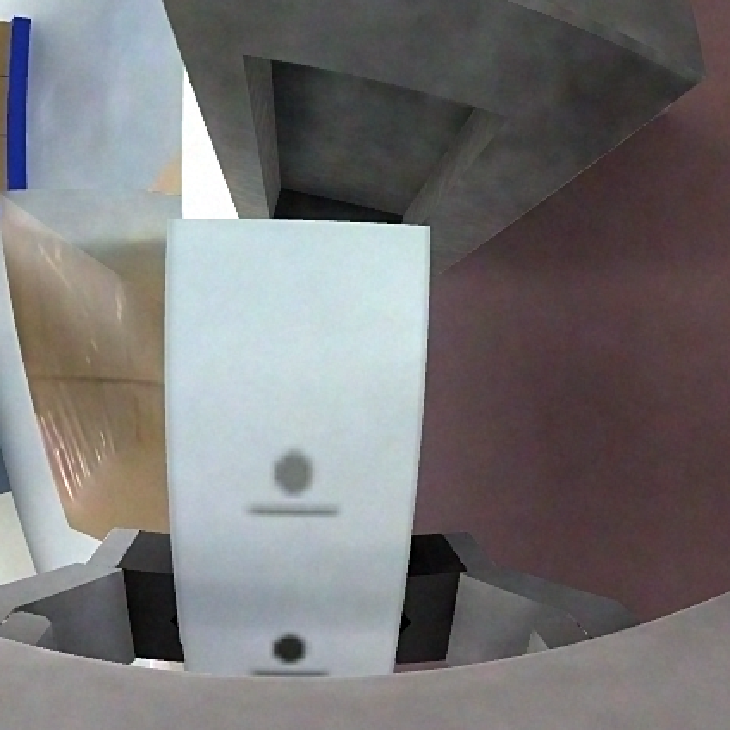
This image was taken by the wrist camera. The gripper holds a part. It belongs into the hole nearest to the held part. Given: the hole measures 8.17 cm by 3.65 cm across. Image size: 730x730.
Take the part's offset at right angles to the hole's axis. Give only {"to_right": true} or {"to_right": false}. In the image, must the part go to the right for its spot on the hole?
{"to_right": true}
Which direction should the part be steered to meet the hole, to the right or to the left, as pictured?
It should be steered to the right.
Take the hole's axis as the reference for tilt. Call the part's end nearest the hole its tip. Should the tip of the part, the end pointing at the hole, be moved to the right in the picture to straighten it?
Yes
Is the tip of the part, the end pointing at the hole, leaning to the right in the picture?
No
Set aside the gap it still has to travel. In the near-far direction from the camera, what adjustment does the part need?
Move it nearer the camera.
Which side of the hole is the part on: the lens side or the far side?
the far side
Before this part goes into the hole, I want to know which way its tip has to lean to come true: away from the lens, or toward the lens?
Away from the lens
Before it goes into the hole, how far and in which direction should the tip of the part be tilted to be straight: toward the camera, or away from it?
9.7° away from the camera
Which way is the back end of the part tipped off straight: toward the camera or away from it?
The back end is tipped away from the camera.
